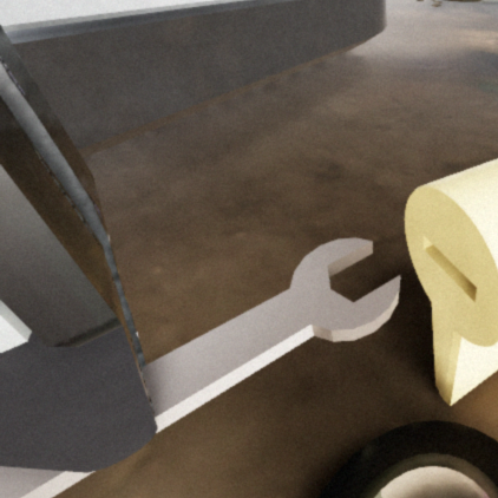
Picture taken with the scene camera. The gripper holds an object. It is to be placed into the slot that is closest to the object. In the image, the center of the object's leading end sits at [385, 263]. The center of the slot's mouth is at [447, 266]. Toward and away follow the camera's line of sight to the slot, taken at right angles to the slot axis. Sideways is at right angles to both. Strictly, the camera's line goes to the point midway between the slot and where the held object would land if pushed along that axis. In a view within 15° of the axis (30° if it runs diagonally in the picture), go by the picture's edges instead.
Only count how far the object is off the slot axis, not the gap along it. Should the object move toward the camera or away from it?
away
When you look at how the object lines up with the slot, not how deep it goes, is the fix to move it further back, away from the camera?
Yes
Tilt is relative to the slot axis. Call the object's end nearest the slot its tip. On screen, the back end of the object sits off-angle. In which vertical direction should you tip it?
Up
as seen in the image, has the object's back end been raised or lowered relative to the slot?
it's been lowered.
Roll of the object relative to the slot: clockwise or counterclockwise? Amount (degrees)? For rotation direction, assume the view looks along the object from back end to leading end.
10.8 degrees clockwise
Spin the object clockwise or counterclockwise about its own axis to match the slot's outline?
Counterclockwise
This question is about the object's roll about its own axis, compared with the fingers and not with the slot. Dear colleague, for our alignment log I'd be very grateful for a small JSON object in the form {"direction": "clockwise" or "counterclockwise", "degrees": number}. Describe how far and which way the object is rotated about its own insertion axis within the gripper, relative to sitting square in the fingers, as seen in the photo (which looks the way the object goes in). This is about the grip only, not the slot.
{"direction": "clockwise", "degrees": 10.2}
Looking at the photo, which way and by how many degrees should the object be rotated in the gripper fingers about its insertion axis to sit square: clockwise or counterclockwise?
counterclockwise, 10.2°
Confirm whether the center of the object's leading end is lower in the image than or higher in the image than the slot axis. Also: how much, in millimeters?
7 mm higher
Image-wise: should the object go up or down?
Down
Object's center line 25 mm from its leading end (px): [273, 328]
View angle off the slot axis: 64.0 degrees
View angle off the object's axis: 70.6 degrees
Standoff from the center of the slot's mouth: 16 mm
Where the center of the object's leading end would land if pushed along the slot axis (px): [443, 236]
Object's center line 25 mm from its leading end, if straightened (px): [268, 317]
